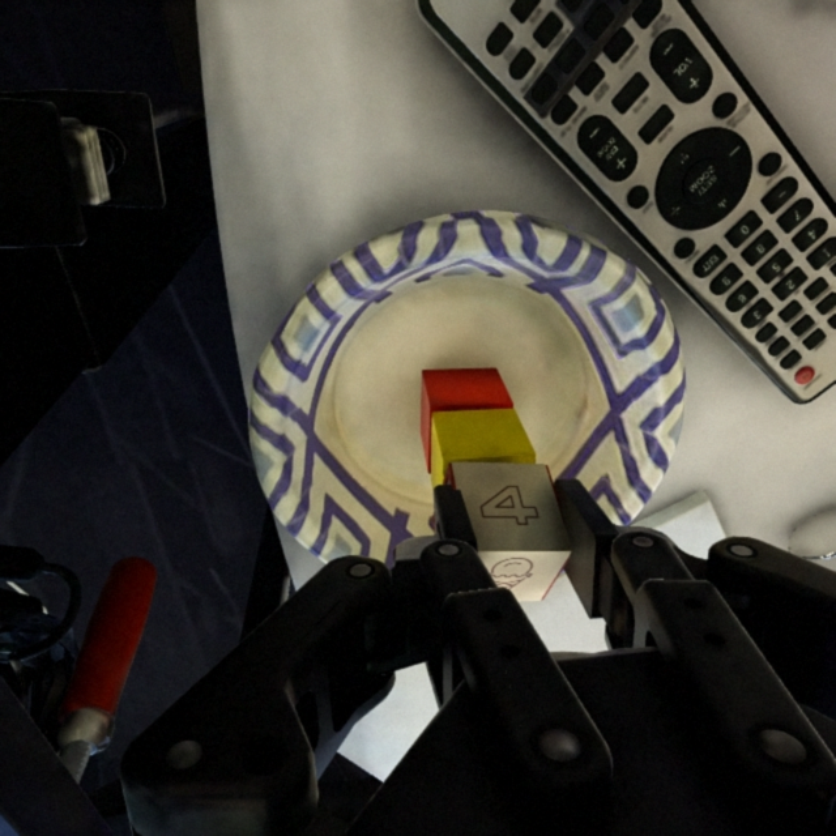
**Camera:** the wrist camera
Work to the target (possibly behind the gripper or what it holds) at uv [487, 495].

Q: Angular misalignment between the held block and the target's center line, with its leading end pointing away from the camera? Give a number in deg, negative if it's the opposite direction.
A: -15.3
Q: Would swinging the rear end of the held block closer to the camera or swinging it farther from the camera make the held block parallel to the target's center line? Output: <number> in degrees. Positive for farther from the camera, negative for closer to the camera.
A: -15.3
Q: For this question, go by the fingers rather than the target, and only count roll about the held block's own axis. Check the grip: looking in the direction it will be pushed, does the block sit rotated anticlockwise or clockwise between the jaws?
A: It sits rotated clockwise between the jaws.
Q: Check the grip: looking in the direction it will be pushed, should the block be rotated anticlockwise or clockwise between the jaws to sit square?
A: It should be rotated anticlockwise between the jaws.
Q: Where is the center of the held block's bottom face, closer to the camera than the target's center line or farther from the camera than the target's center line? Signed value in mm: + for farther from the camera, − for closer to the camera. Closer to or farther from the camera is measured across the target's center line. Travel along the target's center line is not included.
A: -6
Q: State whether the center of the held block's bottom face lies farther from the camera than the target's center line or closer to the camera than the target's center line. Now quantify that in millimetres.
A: 6 mm closer
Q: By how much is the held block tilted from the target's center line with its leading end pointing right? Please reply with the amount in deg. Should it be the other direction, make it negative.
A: 4.4
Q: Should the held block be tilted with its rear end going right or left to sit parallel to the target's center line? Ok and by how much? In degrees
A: 4.4 deg right
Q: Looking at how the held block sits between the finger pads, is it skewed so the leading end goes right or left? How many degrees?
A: 2.0 deg left
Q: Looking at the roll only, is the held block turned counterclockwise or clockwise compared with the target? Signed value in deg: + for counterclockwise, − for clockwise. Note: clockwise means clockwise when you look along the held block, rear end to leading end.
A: -7.5
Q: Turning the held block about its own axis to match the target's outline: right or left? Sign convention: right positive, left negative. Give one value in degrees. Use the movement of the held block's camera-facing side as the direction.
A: -7.5
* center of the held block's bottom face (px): (487, 491)
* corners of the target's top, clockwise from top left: (442, 459), (537, 454), (529, 527), (441, 533)
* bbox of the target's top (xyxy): [441, 454, 537, 533]
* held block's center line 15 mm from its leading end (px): (496, 533)
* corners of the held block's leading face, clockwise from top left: (448, 461), (547, 463), (521, 517), (431, 517)
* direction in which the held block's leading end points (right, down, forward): [-0.10, -0.73, 0.68]
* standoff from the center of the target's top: 6 mm
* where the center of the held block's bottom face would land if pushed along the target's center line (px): (483, 480)
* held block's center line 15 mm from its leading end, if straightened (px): (497, 524)
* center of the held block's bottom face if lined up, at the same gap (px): (491, 506)
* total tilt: 15.9 deg
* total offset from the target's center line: 6 mm
